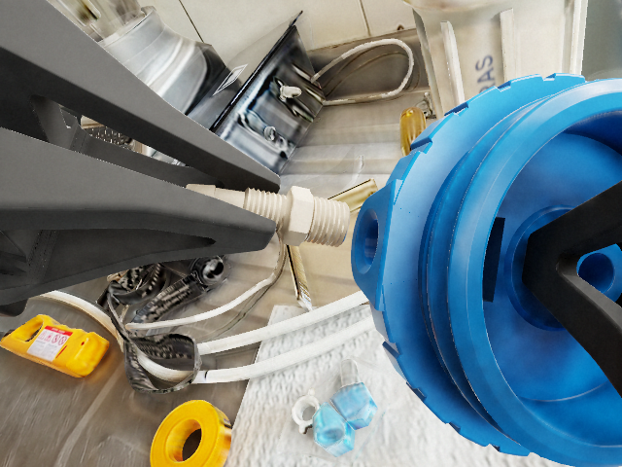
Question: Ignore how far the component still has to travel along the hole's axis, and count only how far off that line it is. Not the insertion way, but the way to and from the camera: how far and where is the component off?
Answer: 1.8 mm too far from the camera

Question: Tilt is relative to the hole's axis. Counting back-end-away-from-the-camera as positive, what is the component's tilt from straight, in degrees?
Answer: -3 degrees

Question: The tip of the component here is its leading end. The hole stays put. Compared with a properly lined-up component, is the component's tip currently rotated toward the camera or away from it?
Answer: The tip is rotated 3° away from the camera.

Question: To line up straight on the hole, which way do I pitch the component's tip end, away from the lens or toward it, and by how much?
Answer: Toward the lens, 3°

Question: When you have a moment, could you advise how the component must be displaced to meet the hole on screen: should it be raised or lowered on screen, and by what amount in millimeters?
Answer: Lowered, 3.7 mm

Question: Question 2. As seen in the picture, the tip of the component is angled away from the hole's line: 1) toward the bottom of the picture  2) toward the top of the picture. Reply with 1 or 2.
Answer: 1

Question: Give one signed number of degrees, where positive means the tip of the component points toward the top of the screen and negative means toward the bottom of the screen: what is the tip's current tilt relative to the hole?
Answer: -2
